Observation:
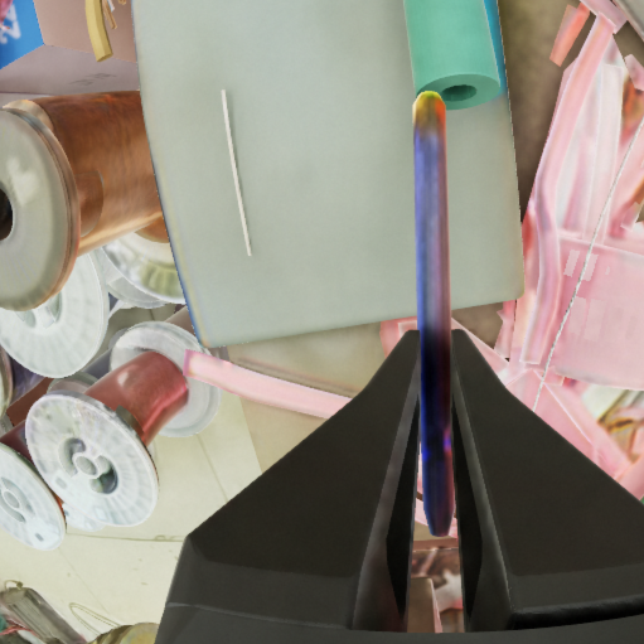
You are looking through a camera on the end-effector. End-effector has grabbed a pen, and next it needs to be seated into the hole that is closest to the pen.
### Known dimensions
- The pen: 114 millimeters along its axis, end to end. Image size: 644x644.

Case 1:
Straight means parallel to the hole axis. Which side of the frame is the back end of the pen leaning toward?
Left
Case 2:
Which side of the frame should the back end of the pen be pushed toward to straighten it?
Right
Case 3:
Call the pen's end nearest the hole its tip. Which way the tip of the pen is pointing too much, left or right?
It points too much to the right.
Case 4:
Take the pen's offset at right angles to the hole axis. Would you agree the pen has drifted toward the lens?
Yes
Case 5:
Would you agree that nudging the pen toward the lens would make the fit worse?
Yes
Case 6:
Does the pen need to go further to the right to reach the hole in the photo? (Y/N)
Y
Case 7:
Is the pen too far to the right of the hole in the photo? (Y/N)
N
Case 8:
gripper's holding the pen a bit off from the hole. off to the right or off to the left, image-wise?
to the left
